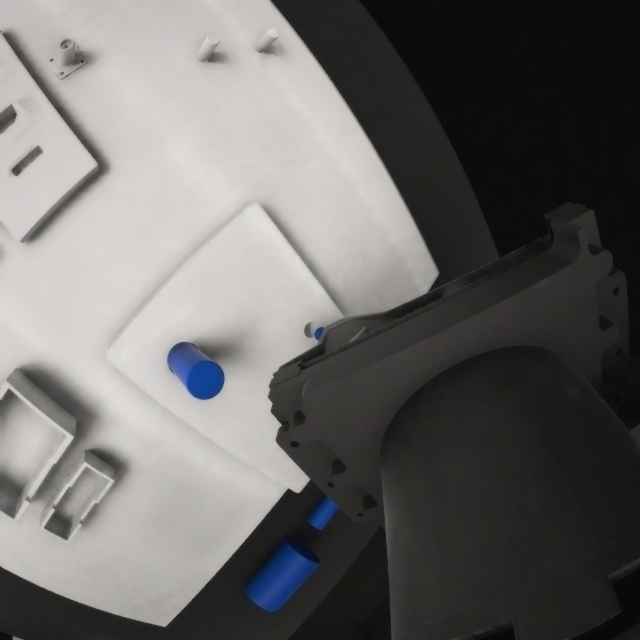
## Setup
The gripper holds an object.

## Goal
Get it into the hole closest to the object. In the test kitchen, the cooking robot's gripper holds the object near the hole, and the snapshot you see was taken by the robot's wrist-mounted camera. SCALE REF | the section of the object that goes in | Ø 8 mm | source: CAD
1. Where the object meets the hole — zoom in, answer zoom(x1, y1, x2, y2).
zoom(280, 280, 380, 380)
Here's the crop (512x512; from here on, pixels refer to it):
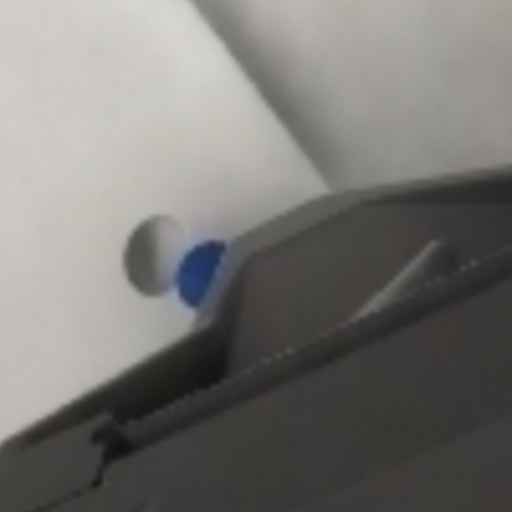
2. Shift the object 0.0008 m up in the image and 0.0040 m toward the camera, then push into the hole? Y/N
No. Swing the object's rear end 4.7° up in the image and 9.6° away from the camera, pivoting on its leading end. Then make that move, and push it straight in.
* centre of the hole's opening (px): x=158, y=255
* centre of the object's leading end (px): x=207, y=275
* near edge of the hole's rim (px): x=126, y=247
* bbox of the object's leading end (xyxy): [174, 239, 239, 310]
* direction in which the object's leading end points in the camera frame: [-0.44, -0.16, 0.88]
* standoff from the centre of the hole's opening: 0.0044 m
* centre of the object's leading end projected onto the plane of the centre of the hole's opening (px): x=184, y=269
